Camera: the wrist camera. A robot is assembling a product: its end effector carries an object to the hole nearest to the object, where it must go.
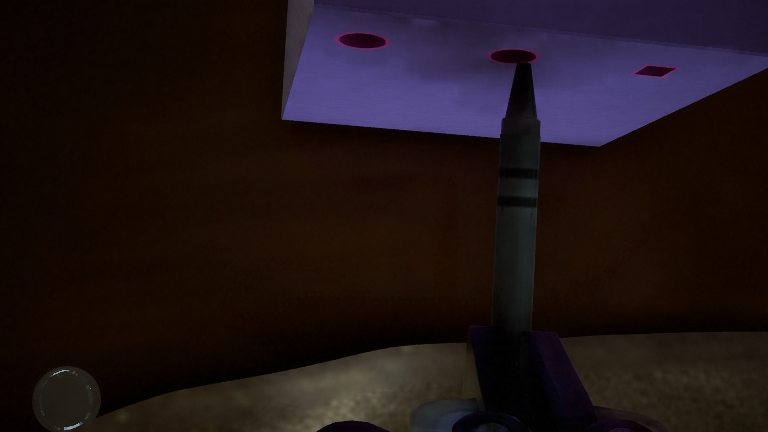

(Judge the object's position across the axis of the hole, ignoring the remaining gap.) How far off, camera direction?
1.0 mm too far from the camera.

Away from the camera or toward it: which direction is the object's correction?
Toward the camera.

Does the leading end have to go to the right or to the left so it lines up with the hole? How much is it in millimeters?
2.1 mm left

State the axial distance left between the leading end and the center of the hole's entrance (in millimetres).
0.6

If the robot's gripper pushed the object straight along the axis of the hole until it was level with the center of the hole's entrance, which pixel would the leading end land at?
[524, 58]

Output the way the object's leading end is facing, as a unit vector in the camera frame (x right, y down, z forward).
[0.06, -1.00, 0.04]

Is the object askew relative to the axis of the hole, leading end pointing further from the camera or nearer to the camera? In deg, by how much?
5.0° nearer

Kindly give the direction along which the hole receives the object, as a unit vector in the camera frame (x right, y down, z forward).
[0.04, -0.99, 0.13]

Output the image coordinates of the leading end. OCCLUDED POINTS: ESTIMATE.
[524, 61]

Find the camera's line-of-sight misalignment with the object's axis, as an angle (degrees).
77.0

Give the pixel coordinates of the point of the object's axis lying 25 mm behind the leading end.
[517, 185]

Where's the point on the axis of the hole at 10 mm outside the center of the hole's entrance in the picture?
[512, 105]

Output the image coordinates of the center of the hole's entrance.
[513, 56]
